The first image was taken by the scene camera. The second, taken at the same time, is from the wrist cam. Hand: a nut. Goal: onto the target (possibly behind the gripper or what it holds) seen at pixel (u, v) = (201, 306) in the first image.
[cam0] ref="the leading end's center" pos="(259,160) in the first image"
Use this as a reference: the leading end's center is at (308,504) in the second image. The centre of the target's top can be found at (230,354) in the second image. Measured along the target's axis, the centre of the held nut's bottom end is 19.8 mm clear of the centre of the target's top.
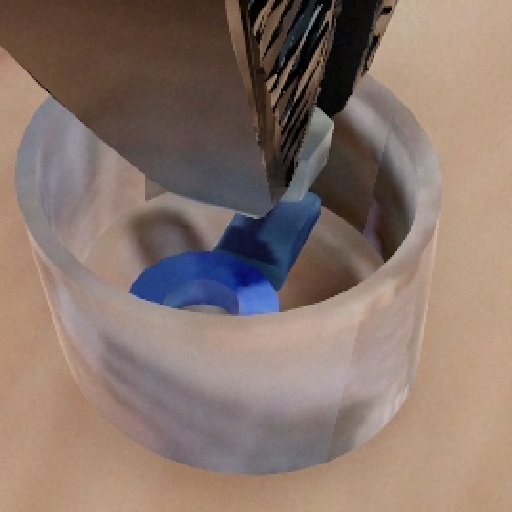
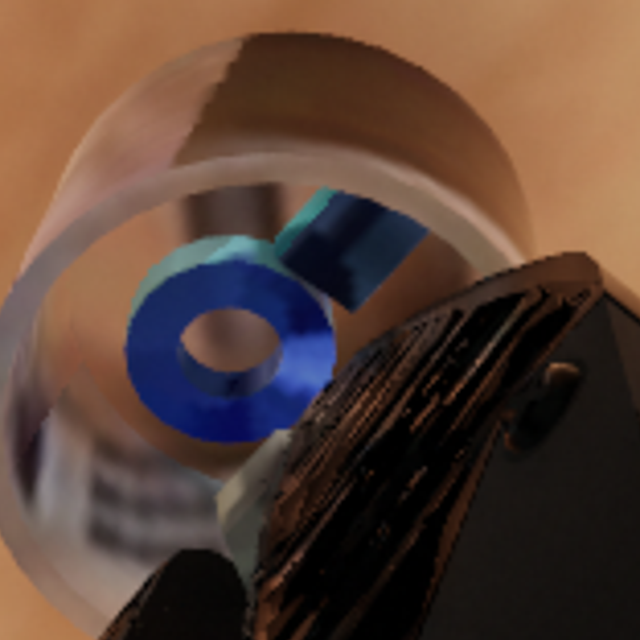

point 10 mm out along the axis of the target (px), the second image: (229,424)
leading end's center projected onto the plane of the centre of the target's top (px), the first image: (254,299)
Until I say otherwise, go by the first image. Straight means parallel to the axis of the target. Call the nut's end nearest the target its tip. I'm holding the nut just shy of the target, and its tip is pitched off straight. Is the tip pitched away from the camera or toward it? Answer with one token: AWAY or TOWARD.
TOWARD
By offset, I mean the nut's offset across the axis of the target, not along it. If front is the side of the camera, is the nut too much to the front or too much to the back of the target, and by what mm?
Too much to the back, 1.2 mm.
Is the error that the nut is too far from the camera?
Yes
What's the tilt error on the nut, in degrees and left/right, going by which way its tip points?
6° left
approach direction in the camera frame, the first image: [0.05, 0.76, 0.65]
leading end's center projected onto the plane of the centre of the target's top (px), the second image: (303,358)
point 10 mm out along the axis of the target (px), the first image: (201,239)
